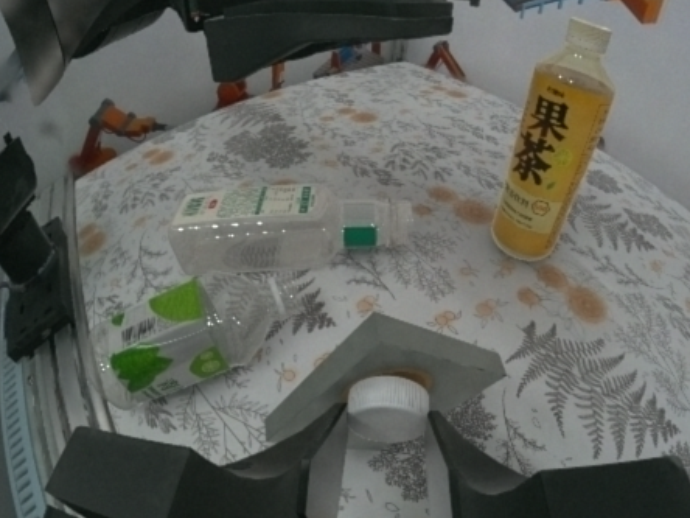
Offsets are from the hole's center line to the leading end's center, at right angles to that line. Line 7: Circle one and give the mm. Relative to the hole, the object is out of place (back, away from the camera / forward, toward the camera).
Forward, toward the camera, 3 mm
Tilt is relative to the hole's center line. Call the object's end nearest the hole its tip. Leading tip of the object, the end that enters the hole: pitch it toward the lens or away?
Toward the lens
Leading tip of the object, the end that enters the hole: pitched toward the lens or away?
Away
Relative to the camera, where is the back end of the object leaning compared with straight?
Toward the camera
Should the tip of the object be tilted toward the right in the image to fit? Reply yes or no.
no
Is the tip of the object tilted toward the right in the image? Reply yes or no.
yes
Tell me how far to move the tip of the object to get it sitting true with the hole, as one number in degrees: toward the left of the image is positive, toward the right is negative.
12.6°
